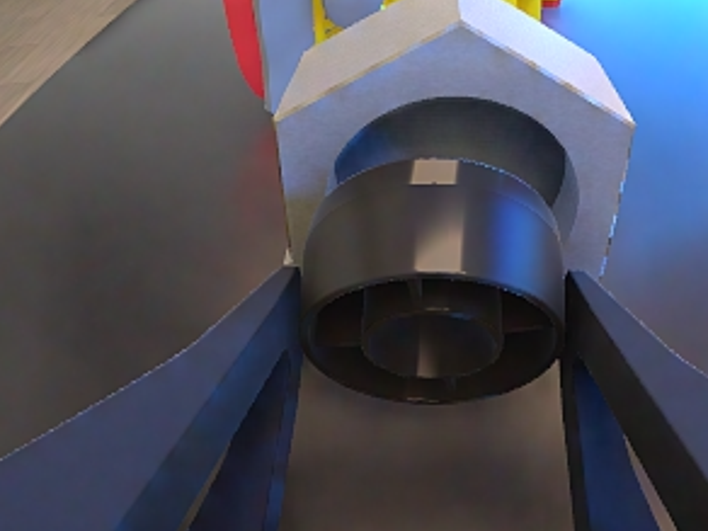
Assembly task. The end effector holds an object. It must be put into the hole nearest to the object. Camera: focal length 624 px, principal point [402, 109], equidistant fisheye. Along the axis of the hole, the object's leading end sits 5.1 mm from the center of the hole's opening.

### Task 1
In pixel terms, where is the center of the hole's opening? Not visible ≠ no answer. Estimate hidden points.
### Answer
[452, 211]
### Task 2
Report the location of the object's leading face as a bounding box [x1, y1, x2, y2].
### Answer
[310, 153, 556, 312]
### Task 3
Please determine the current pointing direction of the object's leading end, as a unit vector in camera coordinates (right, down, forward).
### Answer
[0.04, -0.62, 0.78]
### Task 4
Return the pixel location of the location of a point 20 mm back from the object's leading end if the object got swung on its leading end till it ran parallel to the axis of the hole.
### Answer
[433, 322]
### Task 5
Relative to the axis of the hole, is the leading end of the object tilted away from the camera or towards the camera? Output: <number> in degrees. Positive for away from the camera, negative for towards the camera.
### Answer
-11
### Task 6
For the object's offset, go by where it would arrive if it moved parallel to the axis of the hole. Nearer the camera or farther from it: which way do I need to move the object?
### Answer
Nearer the camera.
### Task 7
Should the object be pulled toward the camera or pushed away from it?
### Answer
pulled
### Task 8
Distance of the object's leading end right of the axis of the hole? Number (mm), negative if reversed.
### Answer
-3.8
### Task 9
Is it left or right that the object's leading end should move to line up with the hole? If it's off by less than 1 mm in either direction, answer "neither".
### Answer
right
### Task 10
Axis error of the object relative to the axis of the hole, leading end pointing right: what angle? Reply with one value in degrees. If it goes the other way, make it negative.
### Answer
1
